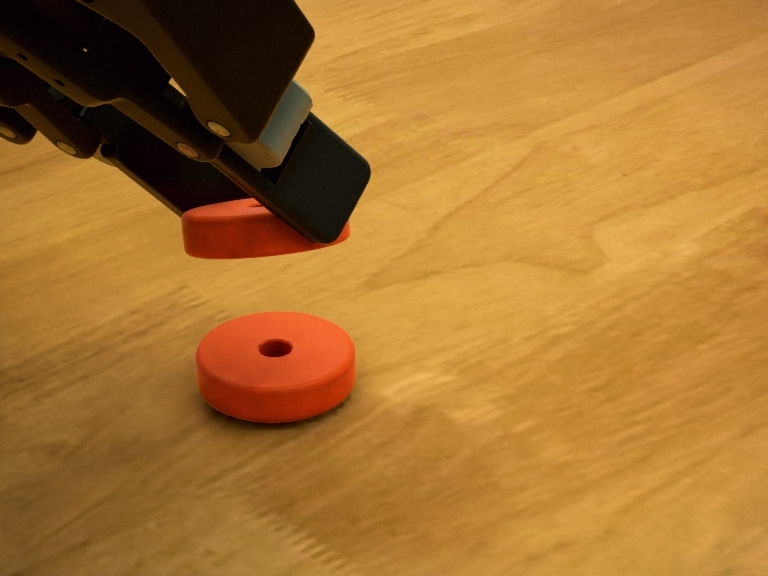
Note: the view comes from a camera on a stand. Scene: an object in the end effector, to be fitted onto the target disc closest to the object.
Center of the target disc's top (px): (275, 347)
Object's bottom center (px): (268, 246)
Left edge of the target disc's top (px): (194, 351)
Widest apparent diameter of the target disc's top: 159 px
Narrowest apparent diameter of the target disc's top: 80 px
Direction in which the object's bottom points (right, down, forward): [0.10, 0.98, 0.15]
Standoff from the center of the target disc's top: 31 mm
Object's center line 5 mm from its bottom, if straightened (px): (267, 226)
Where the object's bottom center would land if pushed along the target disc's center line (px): (273, 363)
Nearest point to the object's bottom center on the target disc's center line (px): (270, 232)
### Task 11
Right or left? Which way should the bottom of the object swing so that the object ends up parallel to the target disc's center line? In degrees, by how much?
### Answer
Left, 4°
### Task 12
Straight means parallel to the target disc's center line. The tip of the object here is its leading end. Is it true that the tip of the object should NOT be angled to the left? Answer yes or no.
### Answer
no
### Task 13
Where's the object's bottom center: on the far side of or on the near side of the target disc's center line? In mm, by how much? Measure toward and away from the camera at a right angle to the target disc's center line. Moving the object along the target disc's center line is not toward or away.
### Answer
Near side, 7 mm
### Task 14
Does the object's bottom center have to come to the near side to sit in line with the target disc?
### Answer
No
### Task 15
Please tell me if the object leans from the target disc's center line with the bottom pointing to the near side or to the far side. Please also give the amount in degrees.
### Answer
Near side, 20°
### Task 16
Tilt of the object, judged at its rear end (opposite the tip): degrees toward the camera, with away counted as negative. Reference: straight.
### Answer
-20°
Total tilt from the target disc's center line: 21°
